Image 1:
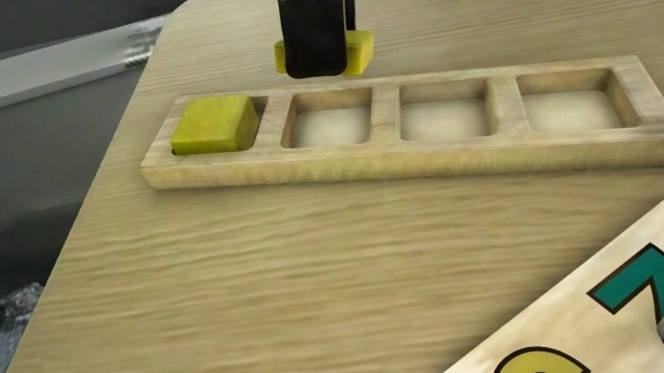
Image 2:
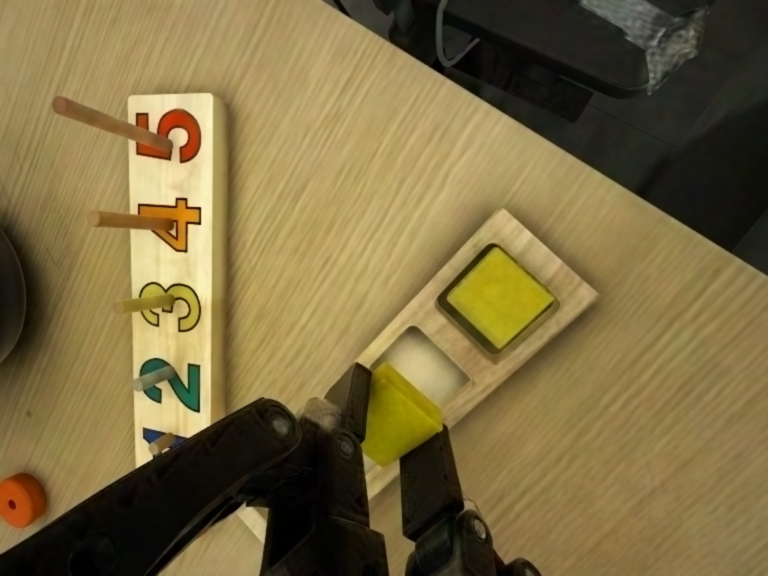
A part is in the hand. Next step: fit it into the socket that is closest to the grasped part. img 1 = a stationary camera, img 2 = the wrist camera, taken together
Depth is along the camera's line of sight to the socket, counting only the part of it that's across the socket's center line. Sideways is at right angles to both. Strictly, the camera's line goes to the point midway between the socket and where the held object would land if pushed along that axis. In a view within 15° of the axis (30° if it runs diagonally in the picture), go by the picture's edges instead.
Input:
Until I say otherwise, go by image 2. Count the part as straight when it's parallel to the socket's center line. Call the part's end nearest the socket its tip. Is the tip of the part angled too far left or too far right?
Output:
Too far left
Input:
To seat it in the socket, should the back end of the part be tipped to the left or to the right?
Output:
left
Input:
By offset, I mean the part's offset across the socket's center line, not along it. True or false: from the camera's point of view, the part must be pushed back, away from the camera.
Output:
False
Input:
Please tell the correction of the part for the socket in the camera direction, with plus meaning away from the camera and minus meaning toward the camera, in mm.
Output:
-3.6 mm
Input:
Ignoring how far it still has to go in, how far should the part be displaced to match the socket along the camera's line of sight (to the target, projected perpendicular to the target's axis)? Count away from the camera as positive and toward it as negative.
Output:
-3.6 mm
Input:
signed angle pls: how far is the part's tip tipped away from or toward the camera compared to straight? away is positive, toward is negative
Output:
-12°
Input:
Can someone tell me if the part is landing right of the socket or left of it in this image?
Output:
It's landing left of it.
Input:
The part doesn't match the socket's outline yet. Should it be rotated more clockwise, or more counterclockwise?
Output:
It should be rotated more counterclockwise.
